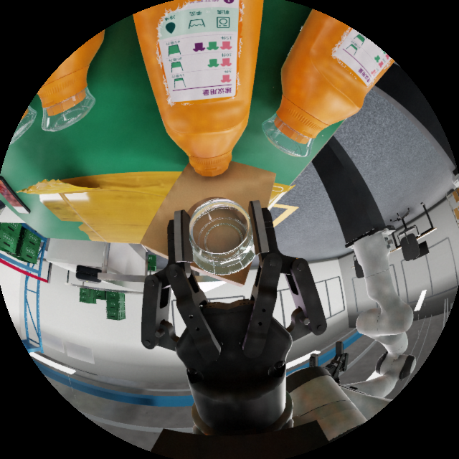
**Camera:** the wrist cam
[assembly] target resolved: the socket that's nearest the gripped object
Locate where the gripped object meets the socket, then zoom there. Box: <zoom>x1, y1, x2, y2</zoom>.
<zoom>140, 150, 320, 330</zoom>
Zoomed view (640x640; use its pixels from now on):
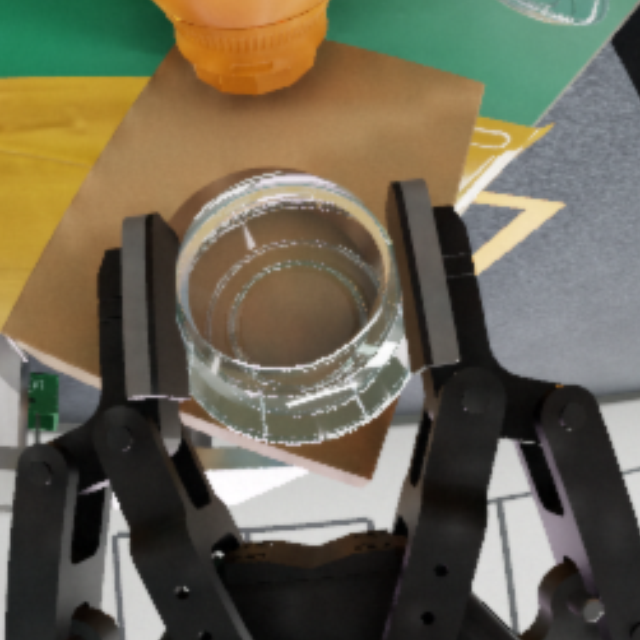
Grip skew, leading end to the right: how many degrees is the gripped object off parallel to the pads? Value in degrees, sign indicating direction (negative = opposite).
-1
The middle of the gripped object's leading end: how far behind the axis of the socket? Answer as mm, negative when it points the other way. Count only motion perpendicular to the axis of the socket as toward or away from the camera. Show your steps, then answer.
Leading end at (297, 324), socket at (266, 261)
Gap along the axis ≈ 4.0 mm
Pushed straight in, it lands at (298, 329)
Its miss has a component of 71.9 px toward the viewer
Scale that way ≈ 3.39 px/mm
Offset = 71.9 / 3.39 = 21.2 mm
So: -21.2
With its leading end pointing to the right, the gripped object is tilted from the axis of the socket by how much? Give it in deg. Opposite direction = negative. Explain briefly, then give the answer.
Leading end at (297, 324)
30 mm back along its center line: (284, 278)
If it were straight, that would be at (294, 276)
The difference has a component of 9.8 px to the left
At about 4.75 px/mm, that's 9.8 / 4.75 = 2.1 mm
Its tail end leans asin(2.1 / 30) = 4° that way, so its leading end points to the right
So: 4
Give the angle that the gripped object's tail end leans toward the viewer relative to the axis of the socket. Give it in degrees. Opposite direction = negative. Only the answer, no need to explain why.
1
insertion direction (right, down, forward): [-0.01, 0.41, 0.91]
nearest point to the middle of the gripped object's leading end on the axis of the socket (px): (265, 254)
